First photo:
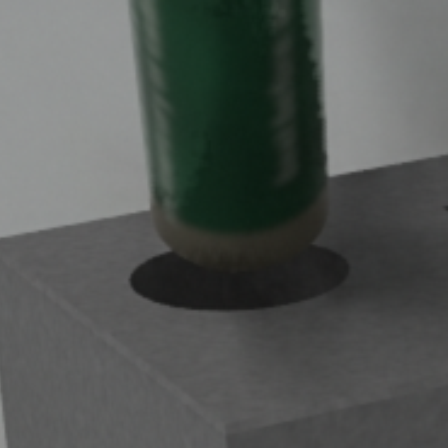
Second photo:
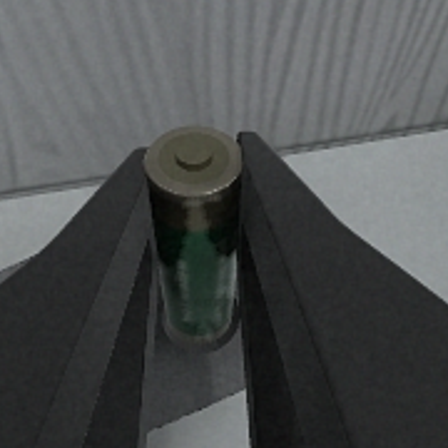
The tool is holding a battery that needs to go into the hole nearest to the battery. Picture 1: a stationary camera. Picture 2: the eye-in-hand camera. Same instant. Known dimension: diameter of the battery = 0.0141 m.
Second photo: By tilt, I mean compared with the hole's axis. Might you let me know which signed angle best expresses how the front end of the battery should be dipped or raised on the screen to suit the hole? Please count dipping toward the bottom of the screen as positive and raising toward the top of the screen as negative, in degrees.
-28°

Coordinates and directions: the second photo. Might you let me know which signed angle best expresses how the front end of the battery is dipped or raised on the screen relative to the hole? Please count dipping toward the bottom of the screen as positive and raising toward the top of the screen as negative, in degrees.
+28°

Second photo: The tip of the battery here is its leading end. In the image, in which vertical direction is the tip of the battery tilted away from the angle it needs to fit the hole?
Down
